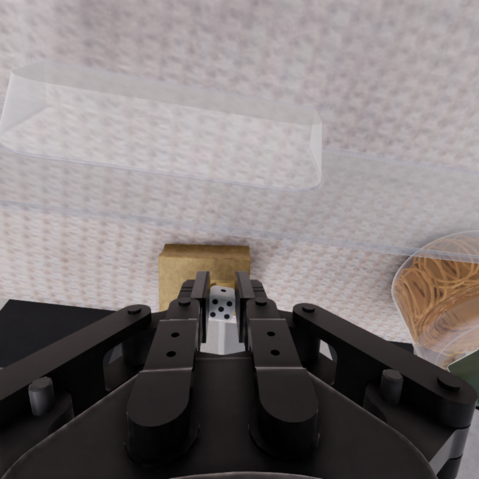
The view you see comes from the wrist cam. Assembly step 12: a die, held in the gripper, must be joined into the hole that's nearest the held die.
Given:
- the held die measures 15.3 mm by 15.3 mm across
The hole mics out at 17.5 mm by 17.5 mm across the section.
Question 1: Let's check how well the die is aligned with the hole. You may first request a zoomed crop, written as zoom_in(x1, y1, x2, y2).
zoom_in(180, 220, 280, 320)
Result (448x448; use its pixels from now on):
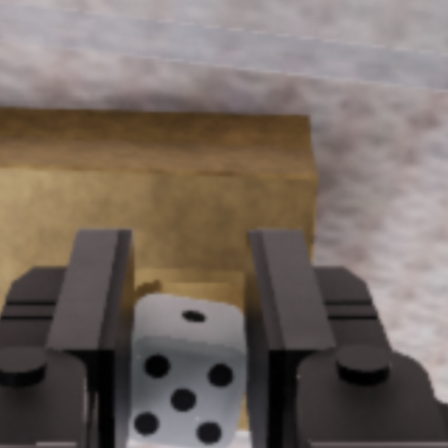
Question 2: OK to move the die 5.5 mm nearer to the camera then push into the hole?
Not yet. That move goes the wrong way. Roll the die 8° anticlockwise, as seen from its rear end. Shift the die 5.5 mm further from the camera. Then slide it straight in.
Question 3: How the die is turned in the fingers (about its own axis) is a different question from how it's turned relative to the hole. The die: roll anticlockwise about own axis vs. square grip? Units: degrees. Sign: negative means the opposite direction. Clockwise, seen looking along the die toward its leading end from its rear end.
-10
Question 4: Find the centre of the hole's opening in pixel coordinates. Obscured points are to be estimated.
(189, 338)
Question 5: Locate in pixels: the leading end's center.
(183, 344)
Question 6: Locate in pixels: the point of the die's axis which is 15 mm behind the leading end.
(183, 399)
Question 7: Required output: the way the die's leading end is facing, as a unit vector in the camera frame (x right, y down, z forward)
[-0.06, -0.25, 0.97]
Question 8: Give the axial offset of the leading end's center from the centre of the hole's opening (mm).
13.7 mm
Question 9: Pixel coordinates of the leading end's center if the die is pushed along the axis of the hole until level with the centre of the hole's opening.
(186, 302)
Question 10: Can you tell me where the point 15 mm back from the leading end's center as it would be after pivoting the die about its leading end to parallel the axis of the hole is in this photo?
(179, 398)
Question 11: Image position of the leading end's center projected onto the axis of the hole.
(186, 382)
